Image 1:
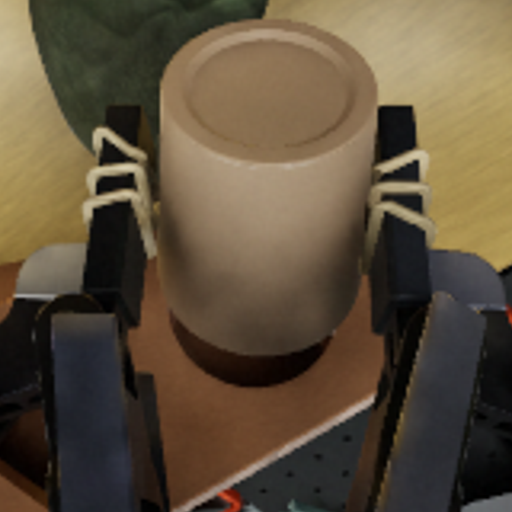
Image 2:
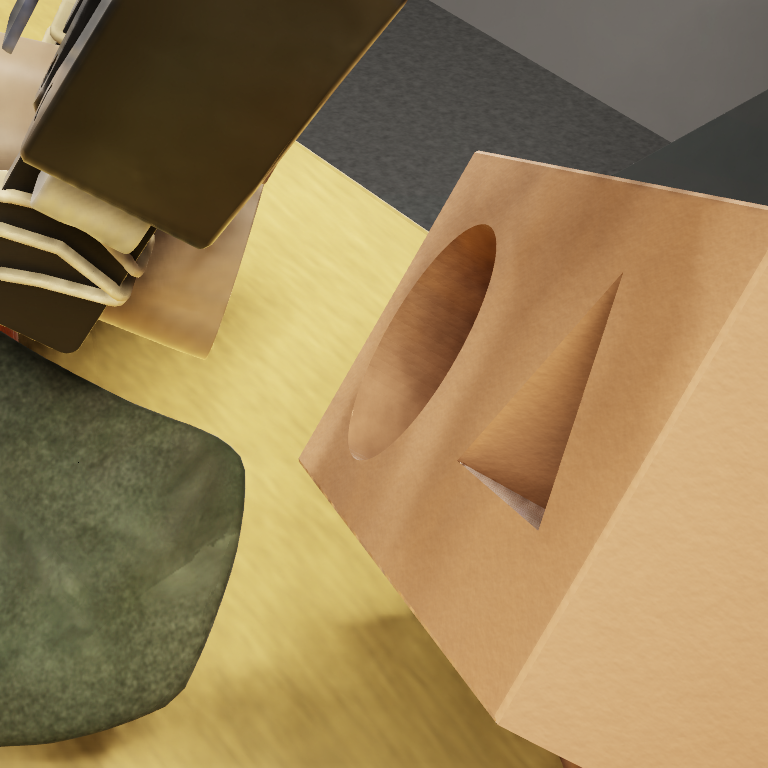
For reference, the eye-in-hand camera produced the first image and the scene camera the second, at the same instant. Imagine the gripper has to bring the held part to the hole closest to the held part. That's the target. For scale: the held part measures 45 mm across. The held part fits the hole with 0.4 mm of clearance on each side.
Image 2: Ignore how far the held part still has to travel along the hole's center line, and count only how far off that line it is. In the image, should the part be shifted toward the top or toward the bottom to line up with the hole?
Toward the bottom

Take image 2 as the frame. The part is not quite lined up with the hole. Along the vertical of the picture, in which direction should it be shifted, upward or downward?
Downward

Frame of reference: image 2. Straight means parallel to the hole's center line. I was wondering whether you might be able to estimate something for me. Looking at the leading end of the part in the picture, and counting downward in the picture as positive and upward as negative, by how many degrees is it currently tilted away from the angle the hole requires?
-13°

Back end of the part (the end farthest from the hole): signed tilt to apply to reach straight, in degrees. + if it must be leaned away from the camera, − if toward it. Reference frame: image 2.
-7°

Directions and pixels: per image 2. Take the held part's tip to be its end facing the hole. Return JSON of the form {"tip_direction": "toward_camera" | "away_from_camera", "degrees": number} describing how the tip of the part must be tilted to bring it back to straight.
{"tip_direction": "away_from_camera", "degrees": 7}

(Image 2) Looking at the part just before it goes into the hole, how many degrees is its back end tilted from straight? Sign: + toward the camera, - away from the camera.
-7°

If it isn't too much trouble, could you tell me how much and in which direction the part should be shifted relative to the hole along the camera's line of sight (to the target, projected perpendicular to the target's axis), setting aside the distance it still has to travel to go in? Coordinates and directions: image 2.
1 mm away from the camera

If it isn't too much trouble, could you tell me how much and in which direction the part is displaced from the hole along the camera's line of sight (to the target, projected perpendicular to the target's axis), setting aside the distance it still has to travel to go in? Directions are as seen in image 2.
1 mm toward the camera
